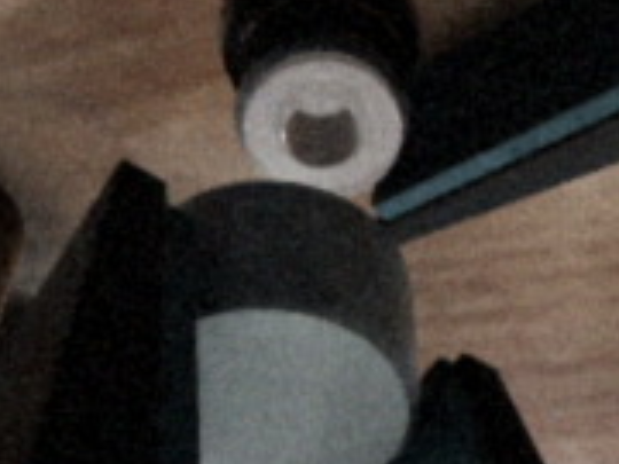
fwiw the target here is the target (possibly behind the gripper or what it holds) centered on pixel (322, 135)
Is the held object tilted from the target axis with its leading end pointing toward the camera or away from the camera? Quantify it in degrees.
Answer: Toward, 1.0°

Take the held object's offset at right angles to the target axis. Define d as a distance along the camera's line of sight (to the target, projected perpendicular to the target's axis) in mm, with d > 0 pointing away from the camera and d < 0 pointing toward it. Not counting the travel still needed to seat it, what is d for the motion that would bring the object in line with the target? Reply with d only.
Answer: -6.5

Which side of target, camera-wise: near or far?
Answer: Far.

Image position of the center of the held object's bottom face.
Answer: (271, 298)

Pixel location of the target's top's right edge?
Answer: (402, 136)

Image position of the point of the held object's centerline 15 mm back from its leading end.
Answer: (266, 410)

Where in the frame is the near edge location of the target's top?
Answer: (324, 59)

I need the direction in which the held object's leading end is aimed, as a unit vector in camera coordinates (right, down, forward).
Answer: [-0.03, -0.69, 0.72]

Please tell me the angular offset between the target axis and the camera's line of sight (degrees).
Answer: 30.0°

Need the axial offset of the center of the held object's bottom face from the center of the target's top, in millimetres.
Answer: 19.7 mm

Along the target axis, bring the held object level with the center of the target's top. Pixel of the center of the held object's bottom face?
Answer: (274, 186)
